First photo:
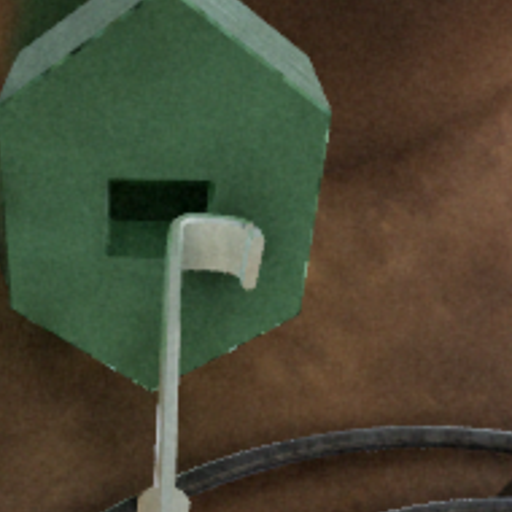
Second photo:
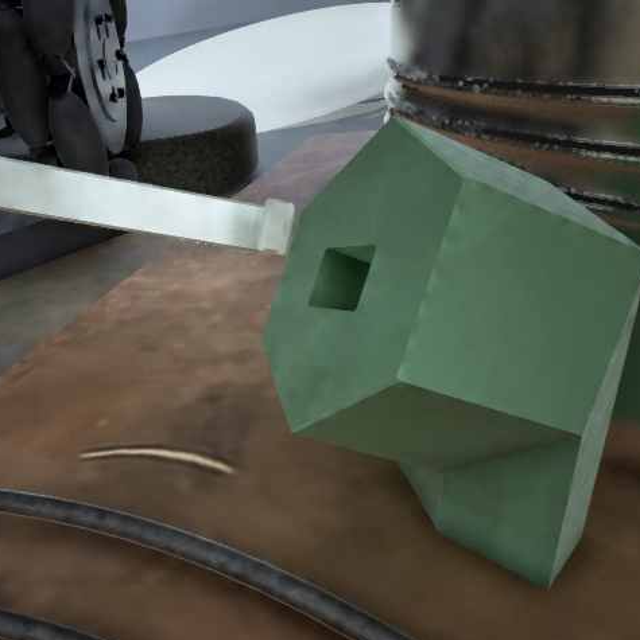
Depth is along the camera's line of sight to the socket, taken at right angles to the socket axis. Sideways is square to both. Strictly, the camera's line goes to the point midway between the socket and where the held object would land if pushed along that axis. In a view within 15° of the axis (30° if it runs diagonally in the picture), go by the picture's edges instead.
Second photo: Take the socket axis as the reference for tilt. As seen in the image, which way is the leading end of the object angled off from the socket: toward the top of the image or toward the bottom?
top
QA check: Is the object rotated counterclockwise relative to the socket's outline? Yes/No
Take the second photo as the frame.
No
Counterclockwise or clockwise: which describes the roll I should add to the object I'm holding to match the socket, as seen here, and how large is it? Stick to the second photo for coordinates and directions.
Counterclockwise, 3°.
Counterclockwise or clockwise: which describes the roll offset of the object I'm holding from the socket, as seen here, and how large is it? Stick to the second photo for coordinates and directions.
Clockwise, 3°.
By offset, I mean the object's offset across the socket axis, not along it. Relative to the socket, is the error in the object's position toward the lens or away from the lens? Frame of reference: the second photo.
Toward the lens
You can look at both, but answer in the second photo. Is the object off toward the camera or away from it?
toward
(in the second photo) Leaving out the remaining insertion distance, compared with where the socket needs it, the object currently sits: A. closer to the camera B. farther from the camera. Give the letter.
A
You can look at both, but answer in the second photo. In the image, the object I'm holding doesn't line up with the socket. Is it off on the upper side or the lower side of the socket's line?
upper
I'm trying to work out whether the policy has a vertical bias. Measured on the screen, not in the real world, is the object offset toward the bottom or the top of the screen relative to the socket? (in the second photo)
Top
